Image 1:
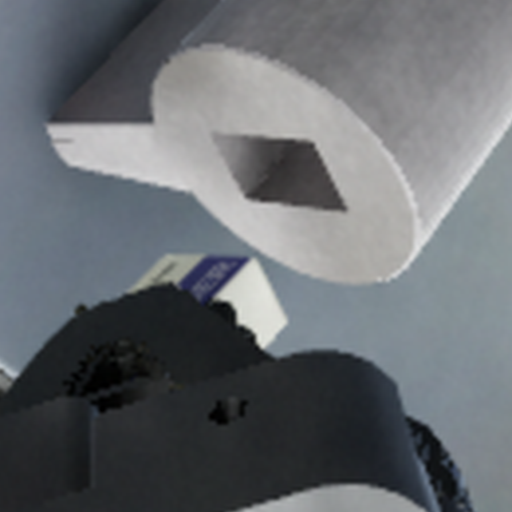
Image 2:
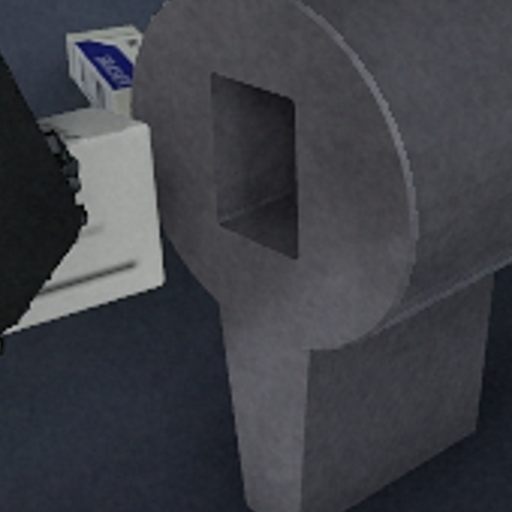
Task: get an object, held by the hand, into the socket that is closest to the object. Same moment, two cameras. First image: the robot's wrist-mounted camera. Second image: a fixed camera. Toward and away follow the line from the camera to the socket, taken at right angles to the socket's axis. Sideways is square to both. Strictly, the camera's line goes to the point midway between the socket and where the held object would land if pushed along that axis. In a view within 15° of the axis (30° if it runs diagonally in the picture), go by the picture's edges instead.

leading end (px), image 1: (226, 286)
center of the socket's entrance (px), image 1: (277, 171)
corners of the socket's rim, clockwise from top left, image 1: (208, 131), (312, 140), (350, 213), (245, 199)
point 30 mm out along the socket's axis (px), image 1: (154, 324)
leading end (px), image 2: (130, 192)
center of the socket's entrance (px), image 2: (253, 165)
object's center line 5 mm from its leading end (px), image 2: (89, 204)
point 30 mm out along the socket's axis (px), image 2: (41, 251)
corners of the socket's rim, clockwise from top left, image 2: (209, 71), (294, 99), (299, 262), (217, 224)
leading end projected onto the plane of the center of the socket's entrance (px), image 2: (267, 138)
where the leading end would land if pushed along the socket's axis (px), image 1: (305, 186)

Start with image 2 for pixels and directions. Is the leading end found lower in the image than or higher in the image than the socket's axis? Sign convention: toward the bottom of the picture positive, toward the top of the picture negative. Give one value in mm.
-2.2

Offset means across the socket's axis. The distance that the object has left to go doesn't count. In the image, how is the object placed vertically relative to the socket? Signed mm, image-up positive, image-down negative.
+2.2 mm

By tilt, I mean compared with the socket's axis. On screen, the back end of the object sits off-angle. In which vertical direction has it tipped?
Up

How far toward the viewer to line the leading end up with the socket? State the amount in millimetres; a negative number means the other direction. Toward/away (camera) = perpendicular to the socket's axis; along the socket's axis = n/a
-4.0

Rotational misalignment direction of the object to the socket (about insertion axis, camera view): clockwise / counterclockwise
counterclockwise

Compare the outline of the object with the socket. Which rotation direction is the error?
Counterclockwise

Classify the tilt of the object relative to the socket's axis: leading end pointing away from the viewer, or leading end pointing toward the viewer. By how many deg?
6.0° toward

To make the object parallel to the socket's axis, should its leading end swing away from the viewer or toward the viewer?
away

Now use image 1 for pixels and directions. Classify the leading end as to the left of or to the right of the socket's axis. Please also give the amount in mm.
4.3 mm right

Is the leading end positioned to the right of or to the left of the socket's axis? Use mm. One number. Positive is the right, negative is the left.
4.3

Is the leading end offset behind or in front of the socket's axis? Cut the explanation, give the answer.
in front

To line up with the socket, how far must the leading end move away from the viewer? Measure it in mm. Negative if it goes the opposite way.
1.6

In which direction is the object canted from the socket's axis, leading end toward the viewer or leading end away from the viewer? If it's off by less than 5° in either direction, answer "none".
away

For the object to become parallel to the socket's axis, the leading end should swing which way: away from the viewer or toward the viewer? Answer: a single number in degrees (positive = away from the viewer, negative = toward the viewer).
-6.3
